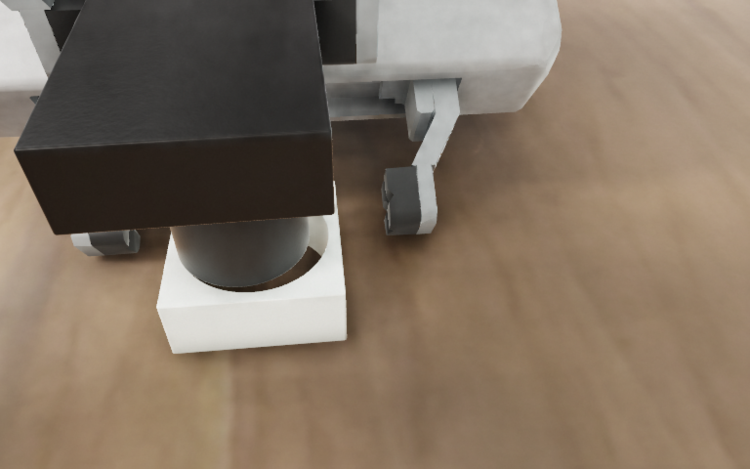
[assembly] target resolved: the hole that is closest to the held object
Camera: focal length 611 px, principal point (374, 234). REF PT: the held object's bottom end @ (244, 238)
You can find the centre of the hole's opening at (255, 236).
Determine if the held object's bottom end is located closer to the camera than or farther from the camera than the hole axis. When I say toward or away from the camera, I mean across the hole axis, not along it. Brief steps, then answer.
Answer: Leading end at (244, 238), hole at (255, 236)
Gap along the axis ≈ 1.4 mm
Pushed straight in, it lands at (245, 242)
Its miss has a component of 3.8 px closer to the camera
Scale that way ≈ 2.44 px/mm
Offset = 3.8 / 2.44 = 1.6 mm
Answer: Closer
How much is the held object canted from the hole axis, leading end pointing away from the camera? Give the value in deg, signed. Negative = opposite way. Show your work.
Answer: Leading end at (244, 238)
50 mm back along its center line: (214, 76)
If it were straight, that would be at (214, 74)
The difference has a component of 2.2 px closer to the camera
At about 2.23 px/mm, that's 2.2 / 2.23 = 1.0 mm
Its top leans asin(1.0 / 50) = 1° that way, so its leading end points farther from the camera
Answer: 1
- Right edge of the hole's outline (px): (327, 224)
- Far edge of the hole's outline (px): (246, 191)
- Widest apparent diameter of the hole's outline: 148 px
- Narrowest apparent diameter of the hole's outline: 99 px
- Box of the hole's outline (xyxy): [180, 190, 327, 291]
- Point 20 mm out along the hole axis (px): (245, 180)
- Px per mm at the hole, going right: 3.6
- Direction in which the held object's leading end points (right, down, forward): [-0.02, 0.71, 0.70]
